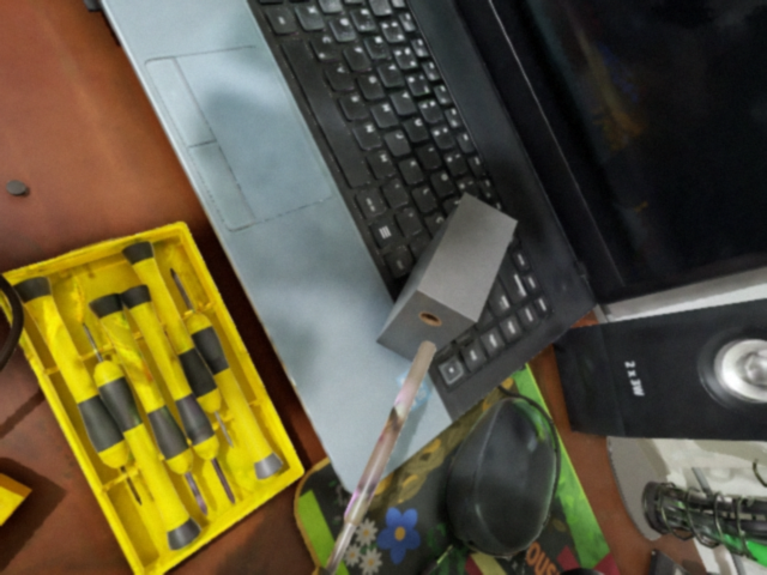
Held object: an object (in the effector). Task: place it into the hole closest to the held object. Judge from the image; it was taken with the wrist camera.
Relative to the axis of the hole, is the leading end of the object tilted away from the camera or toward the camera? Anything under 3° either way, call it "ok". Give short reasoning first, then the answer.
If it were straight, the object would be seen about 67° from end-on
It's seen about 66° from end-on
Its back end leans 67 - 66 = 1° toward the camera, so its leading end points away from the camera
Final answer: ok
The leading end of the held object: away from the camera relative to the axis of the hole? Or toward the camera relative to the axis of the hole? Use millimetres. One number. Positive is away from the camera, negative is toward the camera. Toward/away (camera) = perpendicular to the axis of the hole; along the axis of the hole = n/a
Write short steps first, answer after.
Leading end at [429, 344], hole at [430, 319]
Gap along the axis ≈ 11.4 mm
Pushed straight in, it lands at [439, 321]
Its miss has a component of 1.9 px toward the camera
Scale that way ≈ 1.02 px/mm
Offset = 1.9 / 1.02 = 1.9 mm
Final answer: -1.9
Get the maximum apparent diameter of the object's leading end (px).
16 px
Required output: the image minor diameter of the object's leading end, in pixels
6 px
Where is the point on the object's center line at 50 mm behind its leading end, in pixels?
[378, 459]
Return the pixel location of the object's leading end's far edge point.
[428, 346]
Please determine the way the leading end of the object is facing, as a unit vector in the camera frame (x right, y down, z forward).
[0.42, -0.78, 0.46]
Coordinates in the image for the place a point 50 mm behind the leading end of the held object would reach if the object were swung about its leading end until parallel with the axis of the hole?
[378, 459]
